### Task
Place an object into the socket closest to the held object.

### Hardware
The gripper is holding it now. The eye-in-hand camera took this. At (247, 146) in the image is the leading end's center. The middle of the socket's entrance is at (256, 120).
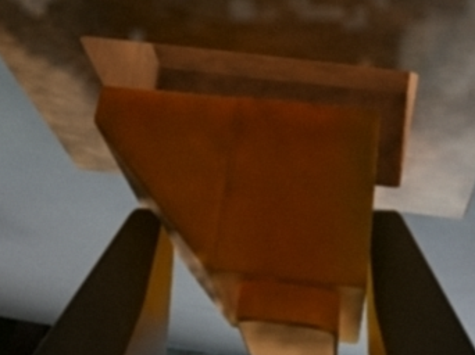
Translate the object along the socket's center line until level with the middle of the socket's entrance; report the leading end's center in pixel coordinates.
(248, 140)
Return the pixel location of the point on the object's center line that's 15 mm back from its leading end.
(230, 266)
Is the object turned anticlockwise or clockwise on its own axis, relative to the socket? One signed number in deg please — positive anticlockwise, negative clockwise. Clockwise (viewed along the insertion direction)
-0.7
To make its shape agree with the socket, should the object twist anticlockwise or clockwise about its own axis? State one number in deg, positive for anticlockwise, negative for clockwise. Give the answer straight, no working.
+0.7
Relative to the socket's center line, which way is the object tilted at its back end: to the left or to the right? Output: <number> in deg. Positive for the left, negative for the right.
-1.4
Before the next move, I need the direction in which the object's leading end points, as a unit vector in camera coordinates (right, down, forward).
[0.14, -0.85, 0.50]
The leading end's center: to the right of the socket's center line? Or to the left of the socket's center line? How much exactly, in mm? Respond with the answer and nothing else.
1 mm left
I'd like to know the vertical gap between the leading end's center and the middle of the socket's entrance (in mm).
1
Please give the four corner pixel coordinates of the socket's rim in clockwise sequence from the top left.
(77, 35), (418, 71), (399, 189), (140, 156)
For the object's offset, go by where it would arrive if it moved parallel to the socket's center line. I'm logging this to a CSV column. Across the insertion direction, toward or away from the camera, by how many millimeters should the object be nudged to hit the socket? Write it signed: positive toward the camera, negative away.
7
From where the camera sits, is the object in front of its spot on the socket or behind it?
behind
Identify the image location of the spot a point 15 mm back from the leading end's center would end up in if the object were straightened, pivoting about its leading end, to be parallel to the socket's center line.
(227, 265)
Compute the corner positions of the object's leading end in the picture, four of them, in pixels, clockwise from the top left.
(99, 81), (380, 108), (369, 200), (146, 175)
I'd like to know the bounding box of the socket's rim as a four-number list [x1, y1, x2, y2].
[77, 35, 418, 189]
